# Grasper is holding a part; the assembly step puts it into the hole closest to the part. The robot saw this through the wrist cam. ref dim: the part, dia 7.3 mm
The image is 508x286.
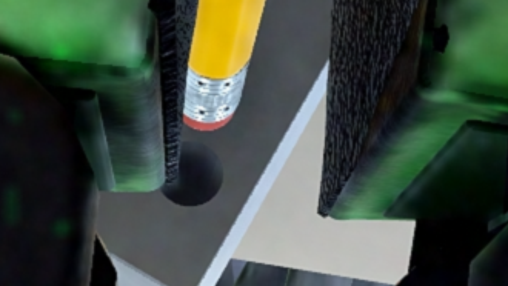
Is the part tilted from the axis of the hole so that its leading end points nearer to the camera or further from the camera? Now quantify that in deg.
further, 0.3°
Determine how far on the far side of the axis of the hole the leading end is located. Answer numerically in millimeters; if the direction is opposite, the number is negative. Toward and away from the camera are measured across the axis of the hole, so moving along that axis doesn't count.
2.0
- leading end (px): [204, 105]
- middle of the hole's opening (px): [189, 173]
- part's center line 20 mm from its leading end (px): [219, 33]
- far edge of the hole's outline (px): [197, 141]
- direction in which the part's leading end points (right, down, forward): [-0.06, 0.41, 0.91]
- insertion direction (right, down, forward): [-0.08, 0.41, 0.91]
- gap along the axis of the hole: 18.5 mm
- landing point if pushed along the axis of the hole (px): [192, 157]
